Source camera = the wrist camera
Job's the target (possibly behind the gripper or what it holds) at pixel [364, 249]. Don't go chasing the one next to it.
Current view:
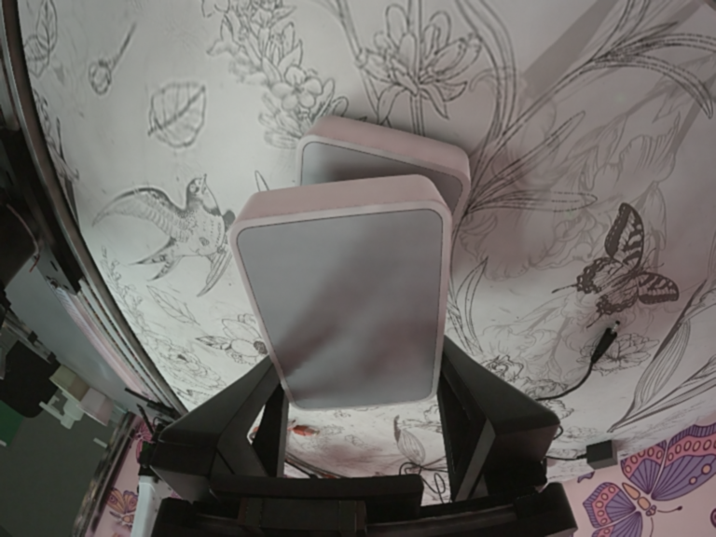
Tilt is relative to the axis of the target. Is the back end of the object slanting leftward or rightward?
It slants rightward.

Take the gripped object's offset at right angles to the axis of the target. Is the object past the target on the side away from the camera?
Yes

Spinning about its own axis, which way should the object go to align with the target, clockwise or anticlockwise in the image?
It should go clockwise.

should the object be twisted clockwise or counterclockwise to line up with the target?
clockwise

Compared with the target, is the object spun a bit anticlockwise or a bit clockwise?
anticlockwise

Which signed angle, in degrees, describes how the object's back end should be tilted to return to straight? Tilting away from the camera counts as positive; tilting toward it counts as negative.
+14°
